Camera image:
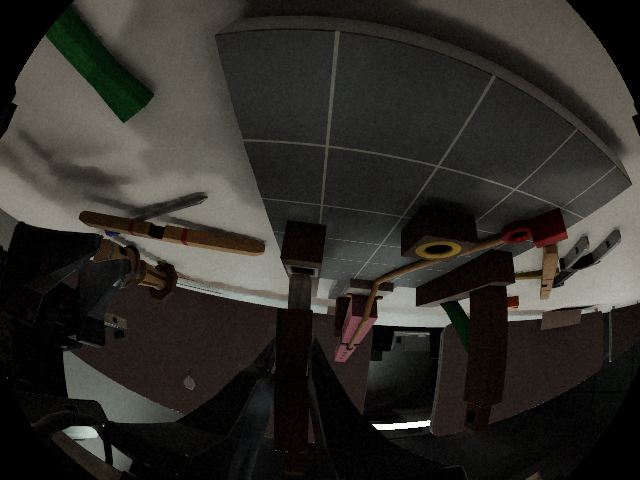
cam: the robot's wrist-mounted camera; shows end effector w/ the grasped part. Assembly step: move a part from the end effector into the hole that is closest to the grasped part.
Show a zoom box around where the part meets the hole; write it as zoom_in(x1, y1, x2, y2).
zoom_in(230, 230, 390, 390)
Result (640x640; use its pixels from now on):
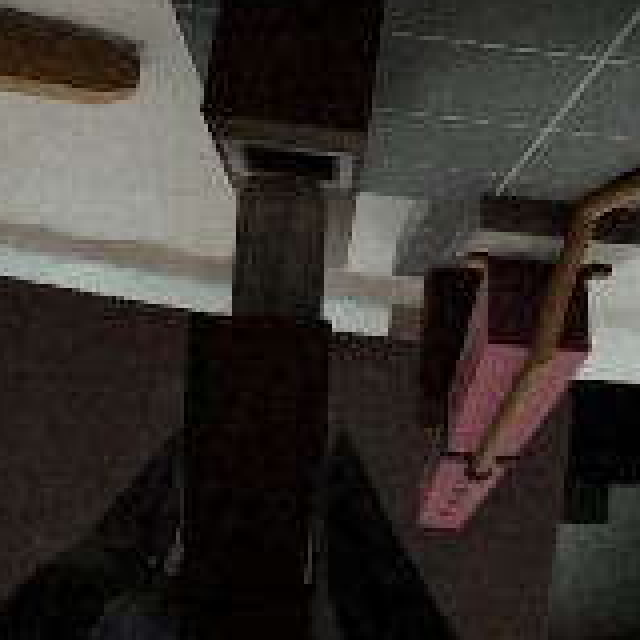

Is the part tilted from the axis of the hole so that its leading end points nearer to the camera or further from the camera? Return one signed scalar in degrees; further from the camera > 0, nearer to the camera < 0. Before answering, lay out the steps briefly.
If it were straight, the part would be seen about 77° from end-on
It's seen about 80° from end-on
Its rear end leans 80 - 77 = 3° further from the camera, so its leading end points nearer to the camera
Answer: -3

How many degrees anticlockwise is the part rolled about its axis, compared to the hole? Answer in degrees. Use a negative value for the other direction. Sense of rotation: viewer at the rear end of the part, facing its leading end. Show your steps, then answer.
Across its leading end, its midline runs from x=249, y=181 to x=321, y=184
Matched to the hole, that would run from x=249, y=181 to x=321, y=184
So it's rolled about 0°
Answer: 0

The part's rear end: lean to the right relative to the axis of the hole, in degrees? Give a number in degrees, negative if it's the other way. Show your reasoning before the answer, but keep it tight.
Leading end at x=285, y=182
50 mm back along its center line: x=267, y=604
If it were straight, that would be at x=226, y=605
The difference has a component of 40.7 px to the right
At about 8.9 px/mm, that's 40.7 / 8.9 = 4.6 mm
Its rear end leans asin(4.6 / 50) = 5° that way, so its leading end points to the left
Answer: 5

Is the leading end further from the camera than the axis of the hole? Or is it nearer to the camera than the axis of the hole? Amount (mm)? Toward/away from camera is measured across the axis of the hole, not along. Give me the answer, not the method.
4.7 mm nearer

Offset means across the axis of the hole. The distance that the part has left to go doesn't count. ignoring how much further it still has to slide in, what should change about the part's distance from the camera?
make it farther
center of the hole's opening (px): x=289, y=165
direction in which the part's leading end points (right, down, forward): [0.04, -0.95, 0.32]
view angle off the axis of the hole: 76°
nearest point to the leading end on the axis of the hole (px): x=285, y=191
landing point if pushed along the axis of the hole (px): x=289, y=156
